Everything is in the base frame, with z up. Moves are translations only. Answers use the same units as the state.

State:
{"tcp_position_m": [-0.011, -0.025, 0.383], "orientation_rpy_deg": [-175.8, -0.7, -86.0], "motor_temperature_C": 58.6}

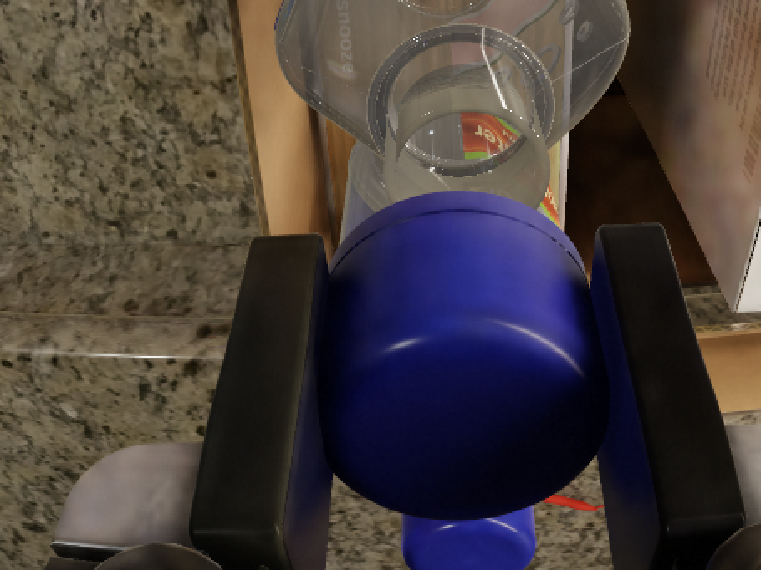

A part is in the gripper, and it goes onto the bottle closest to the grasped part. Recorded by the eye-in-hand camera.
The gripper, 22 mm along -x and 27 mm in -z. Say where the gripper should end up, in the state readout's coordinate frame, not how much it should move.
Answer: [-0.033, -0.025, 0.356]
